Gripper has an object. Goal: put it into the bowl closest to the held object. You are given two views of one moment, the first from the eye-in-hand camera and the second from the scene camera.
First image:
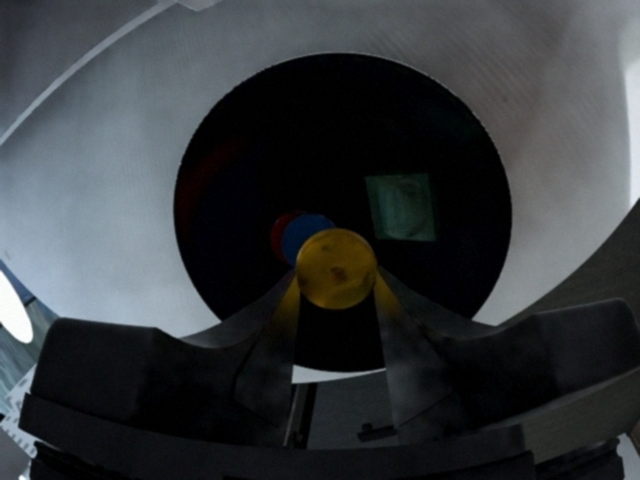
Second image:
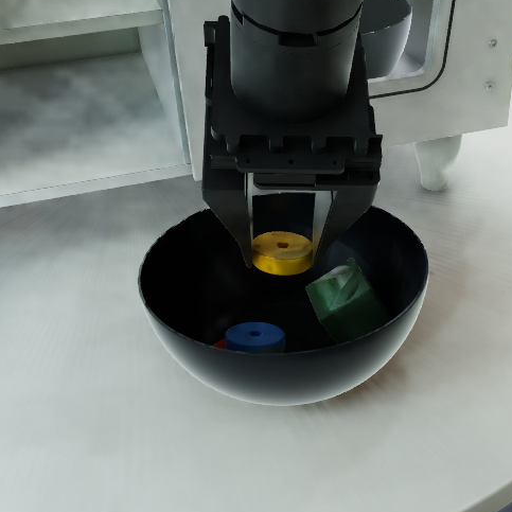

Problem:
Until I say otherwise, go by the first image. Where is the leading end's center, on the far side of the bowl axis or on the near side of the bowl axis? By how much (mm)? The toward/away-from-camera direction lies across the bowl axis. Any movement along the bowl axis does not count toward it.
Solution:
far side, 8.3 mm
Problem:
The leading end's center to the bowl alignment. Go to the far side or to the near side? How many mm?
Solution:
near side, 8.3 mm
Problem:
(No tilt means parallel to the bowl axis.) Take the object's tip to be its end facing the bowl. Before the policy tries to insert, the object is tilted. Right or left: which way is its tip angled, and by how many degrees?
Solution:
Left, 6 degrees
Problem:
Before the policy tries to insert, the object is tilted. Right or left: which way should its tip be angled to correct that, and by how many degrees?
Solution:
Right, 6 degrees
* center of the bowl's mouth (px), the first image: (337, 244)
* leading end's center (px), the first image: (335, 265)
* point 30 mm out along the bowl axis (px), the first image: (332, 276)
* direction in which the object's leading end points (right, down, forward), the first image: [0.00, -0.33, 0.95]
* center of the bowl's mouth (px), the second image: (282, 260)
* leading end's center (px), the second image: (281, 260)
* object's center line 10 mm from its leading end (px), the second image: (282, 245)
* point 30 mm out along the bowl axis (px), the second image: (279, 216)
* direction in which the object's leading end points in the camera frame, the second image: [-0.07, 0.88, 0.48]
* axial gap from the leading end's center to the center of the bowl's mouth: 5.3 mm
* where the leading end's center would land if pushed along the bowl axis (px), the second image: (282, 268)
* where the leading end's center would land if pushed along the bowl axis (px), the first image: (336, 260)
